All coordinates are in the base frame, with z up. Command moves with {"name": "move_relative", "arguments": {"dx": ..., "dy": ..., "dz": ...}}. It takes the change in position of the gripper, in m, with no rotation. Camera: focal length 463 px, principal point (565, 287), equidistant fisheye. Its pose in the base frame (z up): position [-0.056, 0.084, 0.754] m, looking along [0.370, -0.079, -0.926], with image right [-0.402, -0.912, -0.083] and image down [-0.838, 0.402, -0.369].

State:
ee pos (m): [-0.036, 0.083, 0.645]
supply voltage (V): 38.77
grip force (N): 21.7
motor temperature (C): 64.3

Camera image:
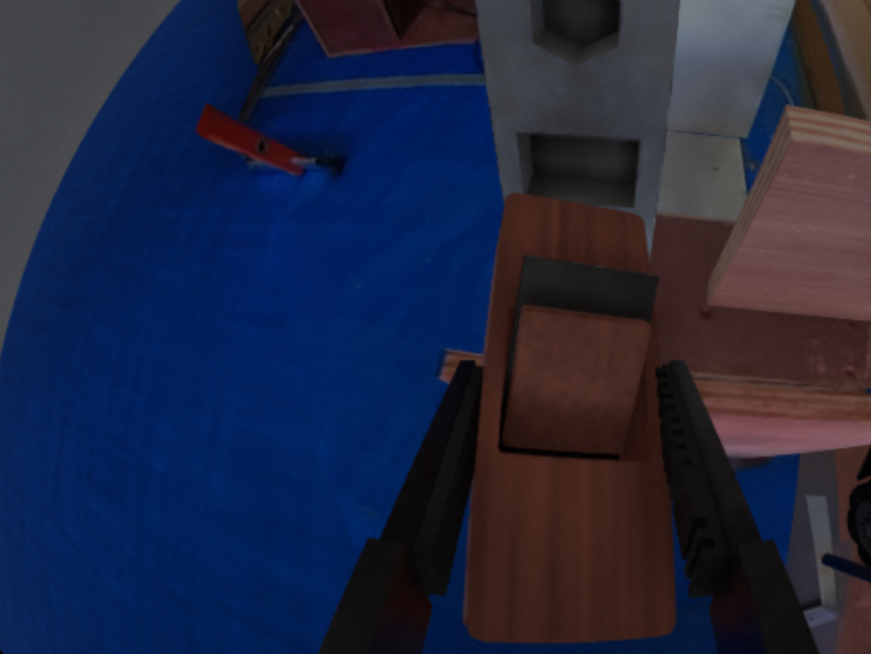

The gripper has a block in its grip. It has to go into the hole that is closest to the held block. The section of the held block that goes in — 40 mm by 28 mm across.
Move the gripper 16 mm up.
{"name": "move_relative", "arguments": {"dx": 0.000, "dy": 0.000, "dz": 0.016}}
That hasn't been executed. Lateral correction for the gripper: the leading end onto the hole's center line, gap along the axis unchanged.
{"name": "move_relative", "arguments": {"dx": 0.001, "dy": 0.000, "dz": 0.003}}
